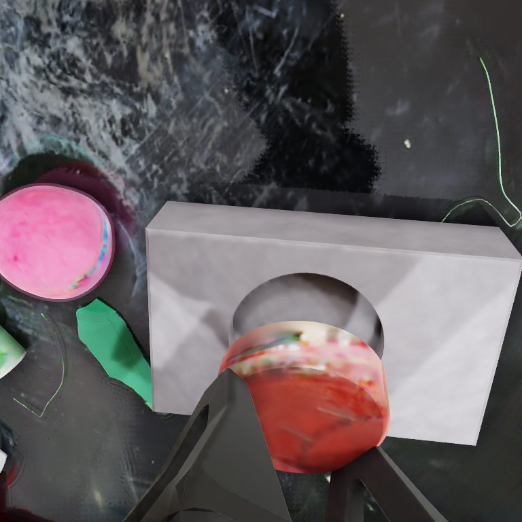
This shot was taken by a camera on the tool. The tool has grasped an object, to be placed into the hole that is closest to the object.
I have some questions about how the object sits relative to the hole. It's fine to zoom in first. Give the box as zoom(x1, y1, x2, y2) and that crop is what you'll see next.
zoom(140, 190, 430, 480)
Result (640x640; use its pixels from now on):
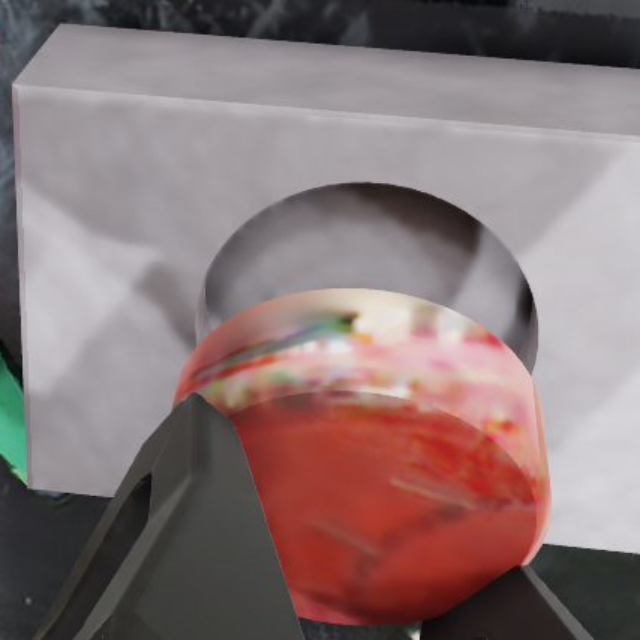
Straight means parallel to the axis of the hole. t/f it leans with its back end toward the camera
false
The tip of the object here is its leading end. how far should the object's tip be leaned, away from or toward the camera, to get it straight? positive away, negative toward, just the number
+12°
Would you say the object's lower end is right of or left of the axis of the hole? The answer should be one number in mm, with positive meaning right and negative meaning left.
-0.5
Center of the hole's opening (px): (364, 337)
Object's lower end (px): (356, 414)
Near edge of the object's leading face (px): (364, 281)
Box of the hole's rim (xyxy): [195, 182, 538, 476]
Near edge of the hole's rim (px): (373, 182)
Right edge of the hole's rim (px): (537, 349)
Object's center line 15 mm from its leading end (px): (352, 499)
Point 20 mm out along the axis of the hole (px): (360, 411)
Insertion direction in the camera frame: [0.10, -0.41, 0.91]
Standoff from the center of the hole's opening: 21.3 mm
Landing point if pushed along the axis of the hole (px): (361, 334)
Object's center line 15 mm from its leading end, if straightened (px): (352, 482)
